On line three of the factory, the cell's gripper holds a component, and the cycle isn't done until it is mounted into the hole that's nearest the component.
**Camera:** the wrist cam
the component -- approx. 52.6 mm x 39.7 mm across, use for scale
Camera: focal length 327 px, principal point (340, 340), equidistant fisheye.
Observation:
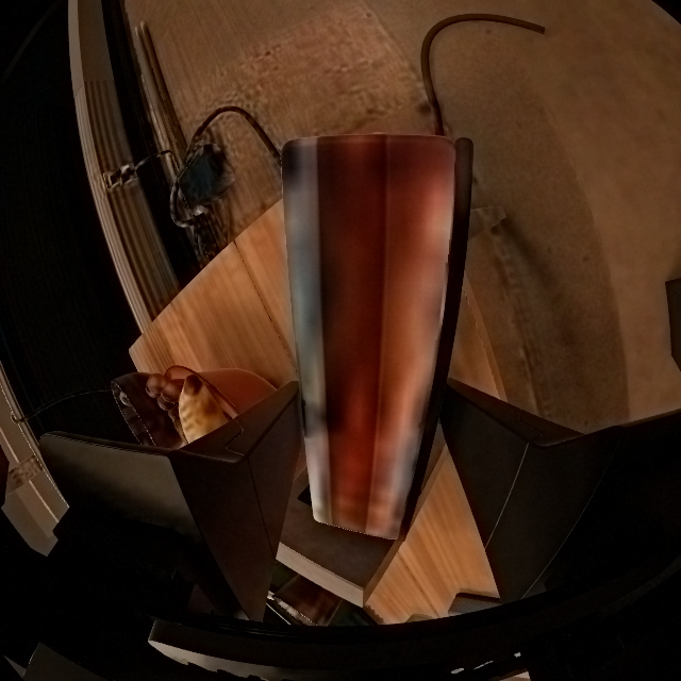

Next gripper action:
Twist the component 14° clockwise, as seen from its back end. Move the component 5.5 mm left and 11.5 mm to the far side. Then slide it straight in.
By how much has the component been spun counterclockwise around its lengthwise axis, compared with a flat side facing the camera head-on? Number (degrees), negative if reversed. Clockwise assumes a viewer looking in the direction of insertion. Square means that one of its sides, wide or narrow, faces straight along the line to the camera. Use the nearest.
-9
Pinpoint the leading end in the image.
(373, 487)
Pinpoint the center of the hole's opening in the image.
(362, 478)
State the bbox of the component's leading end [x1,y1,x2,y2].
[314, 441, 422, 543]
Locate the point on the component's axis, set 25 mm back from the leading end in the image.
(377, 452)
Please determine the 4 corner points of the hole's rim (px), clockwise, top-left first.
(354, 432), (422, 457), (374, 537), (296, 498)
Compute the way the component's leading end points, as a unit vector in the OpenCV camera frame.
[0.01, 0.88, 0.48]
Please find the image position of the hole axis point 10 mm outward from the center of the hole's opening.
(363, 466)
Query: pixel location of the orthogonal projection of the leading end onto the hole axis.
(363, 469)
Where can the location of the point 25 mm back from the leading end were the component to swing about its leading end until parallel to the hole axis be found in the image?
(375, 452)
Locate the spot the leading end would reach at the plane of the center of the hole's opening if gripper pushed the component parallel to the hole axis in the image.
(373, 496)
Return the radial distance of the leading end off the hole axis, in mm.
12.7
